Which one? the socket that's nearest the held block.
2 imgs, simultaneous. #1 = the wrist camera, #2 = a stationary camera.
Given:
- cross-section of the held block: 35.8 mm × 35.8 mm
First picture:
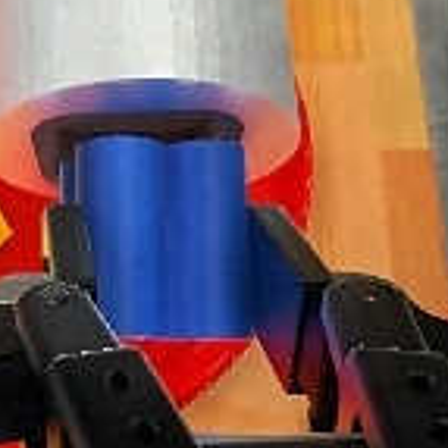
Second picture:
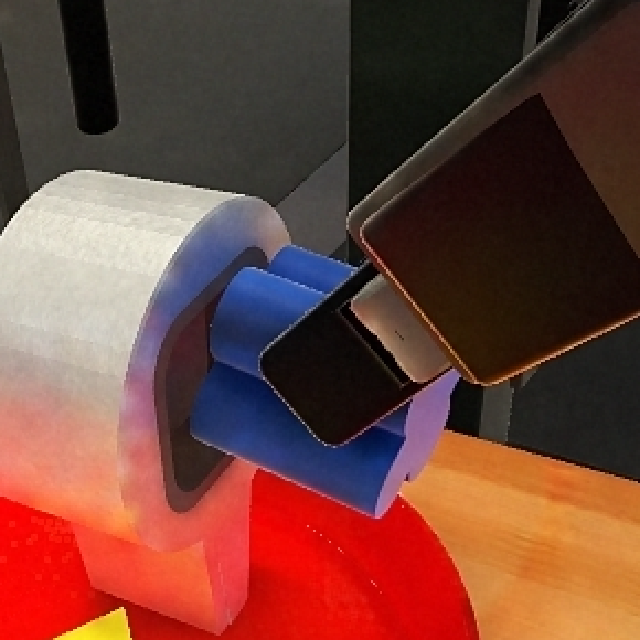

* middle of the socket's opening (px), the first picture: [135, 154]
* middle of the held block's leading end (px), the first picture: [148, 157]
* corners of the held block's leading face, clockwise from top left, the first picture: [85, 134], [259, 141], [198, 176], [53, 171]
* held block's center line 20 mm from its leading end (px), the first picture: [150, 248]
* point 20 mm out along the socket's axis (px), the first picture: [138, 236]
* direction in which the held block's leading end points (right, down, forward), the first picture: [0.01, -0.98, 0.20]
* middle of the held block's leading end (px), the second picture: [243, 342]
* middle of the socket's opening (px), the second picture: [218, 382]
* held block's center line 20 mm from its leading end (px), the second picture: [335, 378]
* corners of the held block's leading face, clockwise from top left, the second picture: [221, 279], [303, 235], [262, 393], [181, 451]
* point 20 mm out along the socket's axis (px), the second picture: [309, 405]
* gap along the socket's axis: 5 mm
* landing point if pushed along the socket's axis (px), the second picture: [222, 337]
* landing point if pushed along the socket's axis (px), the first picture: [147, 137]
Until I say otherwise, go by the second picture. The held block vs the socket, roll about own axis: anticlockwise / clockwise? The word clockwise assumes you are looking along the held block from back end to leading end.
clockwise
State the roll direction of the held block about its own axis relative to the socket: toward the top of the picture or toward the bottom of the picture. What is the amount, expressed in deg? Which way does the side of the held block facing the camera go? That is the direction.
15.1° up
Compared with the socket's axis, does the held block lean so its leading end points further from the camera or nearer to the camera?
nearer
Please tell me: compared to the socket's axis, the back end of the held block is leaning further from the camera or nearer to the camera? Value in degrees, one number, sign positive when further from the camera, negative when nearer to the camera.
5.3
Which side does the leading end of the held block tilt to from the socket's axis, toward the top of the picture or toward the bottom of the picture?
up
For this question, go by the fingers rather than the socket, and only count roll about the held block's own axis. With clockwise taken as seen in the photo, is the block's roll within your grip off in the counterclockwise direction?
No
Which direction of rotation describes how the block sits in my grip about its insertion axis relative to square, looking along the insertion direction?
Clockwise
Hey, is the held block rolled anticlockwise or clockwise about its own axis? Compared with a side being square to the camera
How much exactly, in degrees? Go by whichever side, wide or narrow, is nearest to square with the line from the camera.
25.0° anticlockwise
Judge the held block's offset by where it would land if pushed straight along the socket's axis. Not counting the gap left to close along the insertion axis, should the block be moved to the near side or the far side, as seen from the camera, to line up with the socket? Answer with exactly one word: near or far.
far
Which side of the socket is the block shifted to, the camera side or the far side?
The camera side, 4 mm.
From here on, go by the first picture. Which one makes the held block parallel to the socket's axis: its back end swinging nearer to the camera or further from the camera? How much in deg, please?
9.4° nearer
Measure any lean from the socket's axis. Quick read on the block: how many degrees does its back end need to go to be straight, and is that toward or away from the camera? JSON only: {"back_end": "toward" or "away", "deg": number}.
{"back_end": "toward", "deg": 9.4}
